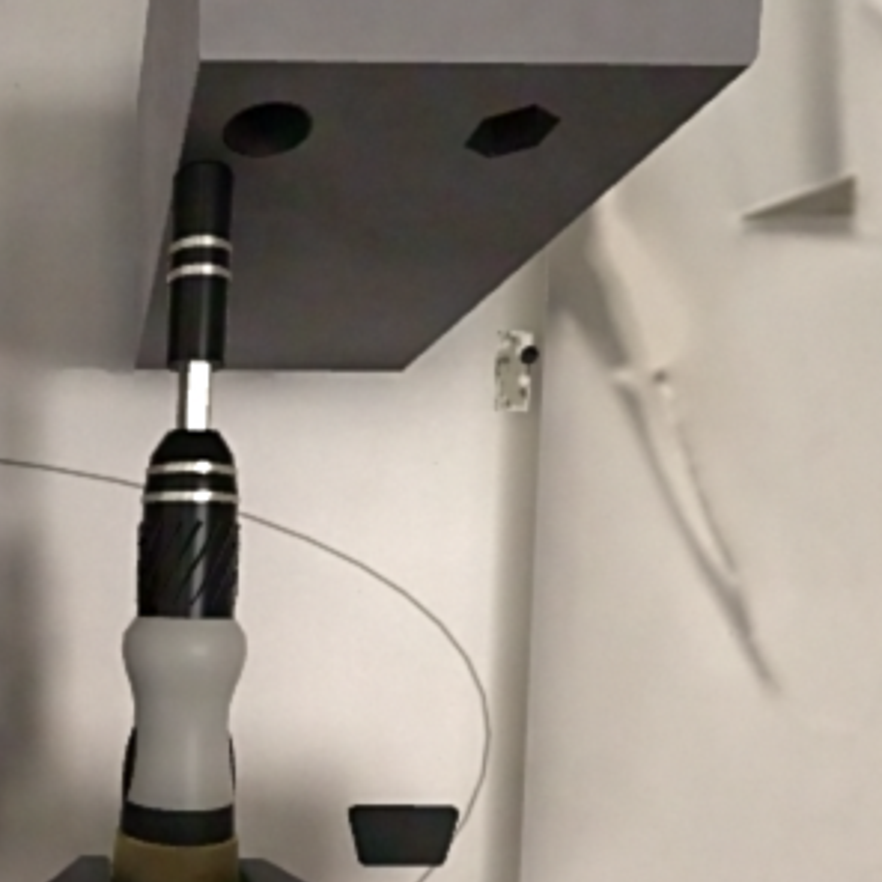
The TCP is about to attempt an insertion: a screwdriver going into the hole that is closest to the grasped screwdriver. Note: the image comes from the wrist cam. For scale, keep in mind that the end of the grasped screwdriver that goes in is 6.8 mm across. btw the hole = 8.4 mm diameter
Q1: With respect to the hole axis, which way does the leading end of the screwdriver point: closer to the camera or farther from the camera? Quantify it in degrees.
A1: 4.4 degrees closer
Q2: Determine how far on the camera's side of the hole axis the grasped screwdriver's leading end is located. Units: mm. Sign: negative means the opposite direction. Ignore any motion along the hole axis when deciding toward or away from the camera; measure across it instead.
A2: -3.6
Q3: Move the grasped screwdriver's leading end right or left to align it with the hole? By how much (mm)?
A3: 6.4 mm right
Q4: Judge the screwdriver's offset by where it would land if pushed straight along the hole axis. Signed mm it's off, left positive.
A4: 6.4 mm
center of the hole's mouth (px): (267, 130)
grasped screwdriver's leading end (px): (203, 173)
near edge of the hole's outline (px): (269, 103)
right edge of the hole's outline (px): (310, 126)
